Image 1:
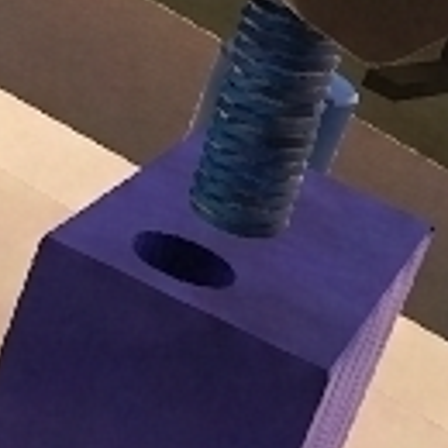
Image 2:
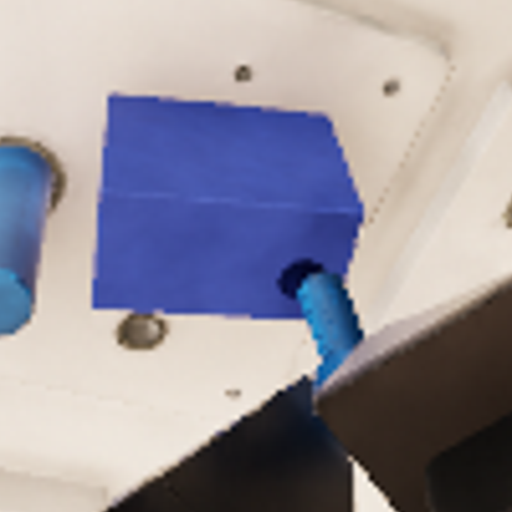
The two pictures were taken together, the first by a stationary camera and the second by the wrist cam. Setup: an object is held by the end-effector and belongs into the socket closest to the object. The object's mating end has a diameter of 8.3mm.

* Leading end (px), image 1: (237, 213)
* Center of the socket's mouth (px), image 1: (183, 259)
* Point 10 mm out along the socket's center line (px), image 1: (225, 148)
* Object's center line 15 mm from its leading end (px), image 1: (288, 39)
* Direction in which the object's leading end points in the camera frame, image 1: [-0.25, 0.92, 0.31]
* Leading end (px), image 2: (321, 288)
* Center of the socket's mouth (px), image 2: (303, 280)
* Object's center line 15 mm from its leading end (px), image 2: (343, 351)
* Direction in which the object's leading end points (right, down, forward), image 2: [-0.26, -0.69, 0.68]
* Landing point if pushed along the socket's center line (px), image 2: (315, 267)
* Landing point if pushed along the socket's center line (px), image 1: (210, 281)
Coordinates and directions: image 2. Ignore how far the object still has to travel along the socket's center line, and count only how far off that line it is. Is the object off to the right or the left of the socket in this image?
The right
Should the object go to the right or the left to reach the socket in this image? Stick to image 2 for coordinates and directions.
The left
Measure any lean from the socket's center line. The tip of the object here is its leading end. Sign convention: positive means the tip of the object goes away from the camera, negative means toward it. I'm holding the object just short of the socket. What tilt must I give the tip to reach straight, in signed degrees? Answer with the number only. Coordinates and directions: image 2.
6
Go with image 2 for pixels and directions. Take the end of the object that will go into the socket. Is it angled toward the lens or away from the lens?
Toward the lens
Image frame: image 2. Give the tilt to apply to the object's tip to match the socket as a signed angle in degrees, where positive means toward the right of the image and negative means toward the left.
+3°
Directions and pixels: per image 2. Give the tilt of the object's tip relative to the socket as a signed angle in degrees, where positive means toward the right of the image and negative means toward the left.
-3°
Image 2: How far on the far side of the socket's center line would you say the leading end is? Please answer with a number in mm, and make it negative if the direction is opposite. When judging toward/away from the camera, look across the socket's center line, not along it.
-2
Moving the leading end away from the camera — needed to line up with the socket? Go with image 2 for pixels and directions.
Yes
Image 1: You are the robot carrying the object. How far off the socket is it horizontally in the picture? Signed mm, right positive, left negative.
+3 mm
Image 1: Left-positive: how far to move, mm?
3 mm
